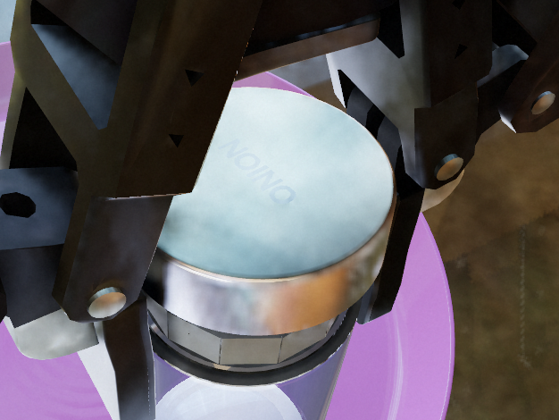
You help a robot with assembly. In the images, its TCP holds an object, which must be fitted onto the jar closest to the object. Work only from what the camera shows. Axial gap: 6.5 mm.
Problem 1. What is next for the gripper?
Swing the object's tail end 2° right and 7° to the near side, pivoting on its lower end. Shift the object 0.8 mm left and 1.4 mm to the far side. Then slide it straight on.

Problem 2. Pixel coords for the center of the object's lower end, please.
[254, 229]

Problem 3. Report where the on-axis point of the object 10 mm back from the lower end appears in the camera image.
[257, 185]

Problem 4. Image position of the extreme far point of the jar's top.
[257, 161]

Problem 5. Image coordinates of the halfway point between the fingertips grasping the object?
[236, 338]

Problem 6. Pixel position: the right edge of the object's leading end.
[386, 240]

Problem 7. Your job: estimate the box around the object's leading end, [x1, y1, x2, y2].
[119, 140, 385, 336]

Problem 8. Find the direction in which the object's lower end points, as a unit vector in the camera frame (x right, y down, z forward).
[-0.09, 0.66, 0.74]

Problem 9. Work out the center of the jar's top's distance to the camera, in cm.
15.6 cm

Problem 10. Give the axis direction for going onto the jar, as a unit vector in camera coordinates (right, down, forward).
[-0.12, 0.57, 0.81]

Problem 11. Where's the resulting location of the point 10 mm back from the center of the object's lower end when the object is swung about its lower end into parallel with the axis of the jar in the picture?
[259, 191]

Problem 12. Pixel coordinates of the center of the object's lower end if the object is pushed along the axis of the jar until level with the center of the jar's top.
[252, 251]
